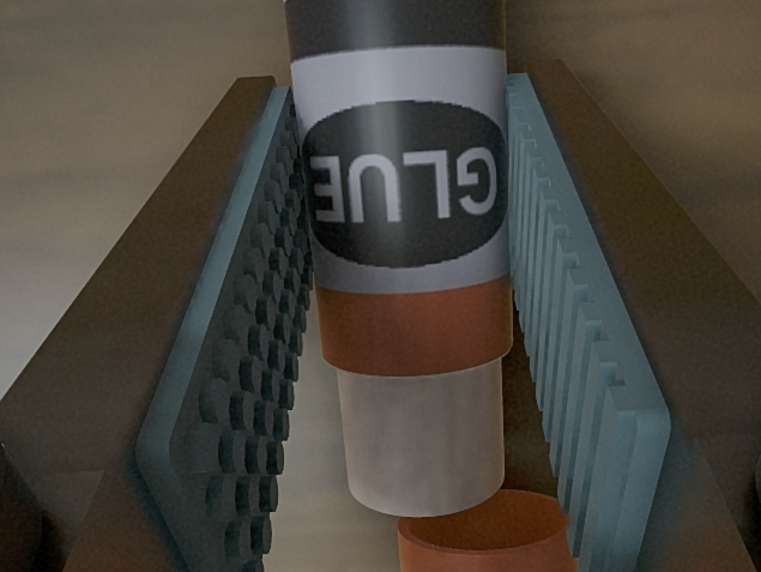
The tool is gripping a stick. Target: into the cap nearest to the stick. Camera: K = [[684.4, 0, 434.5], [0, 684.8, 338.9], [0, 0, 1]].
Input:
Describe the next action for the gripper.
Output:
Swing the stick's back end 11 degrees away from the viewer, pivoting on its leading end. Shift the stick 8.3 mm to the right and 1.3 mm toward the viewer. Then push it straight in.
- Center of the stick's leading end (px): (426, 475)
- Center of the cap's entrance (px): (486, 517)
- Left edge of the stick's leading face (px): (349, 479)
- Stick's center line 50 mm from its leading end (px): (402, 118)
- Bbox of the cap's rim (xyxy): [407, 491, 568, 549]
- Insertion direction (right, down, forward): [0.07, 0.99, 0.09]
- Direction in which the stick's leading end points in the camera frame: [0.06, 0.96, 0.29]

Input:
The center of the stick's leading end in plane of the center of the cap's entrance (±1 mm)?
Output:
No
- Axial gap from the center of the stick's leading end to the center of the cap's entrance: 6.4 mm
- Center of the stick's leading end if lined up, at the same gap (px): (483, 474)
